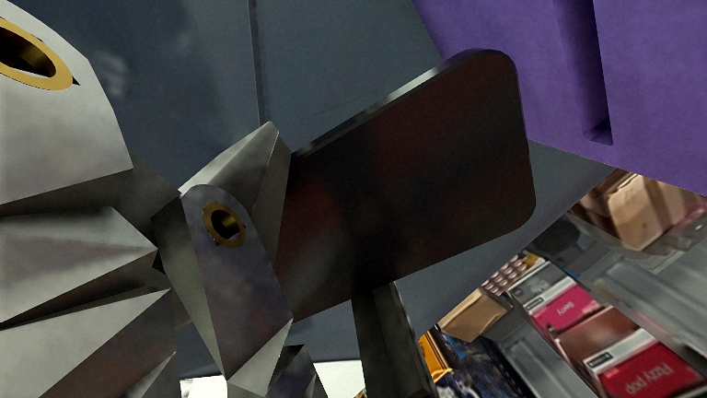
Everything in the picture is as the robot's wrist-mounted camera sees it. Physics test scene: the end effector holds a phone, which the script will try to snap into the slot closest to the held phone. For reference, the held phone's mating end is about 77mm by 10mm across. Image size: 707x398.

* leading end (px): (521, 143)
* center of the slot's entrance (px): (583, 63)
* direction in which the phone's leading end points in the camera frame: [0.87, -0.45, -0.21]
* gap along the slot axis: 31.9 mm
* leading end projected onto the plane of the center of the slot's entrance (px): (601, 77)

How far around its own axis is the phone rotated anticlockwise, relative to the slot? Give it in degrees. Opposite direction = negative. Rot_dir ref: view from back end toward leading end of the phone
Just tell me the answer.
+1

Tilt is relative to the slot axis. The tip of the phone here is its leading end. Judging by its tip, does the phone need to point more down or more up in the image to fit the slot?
up
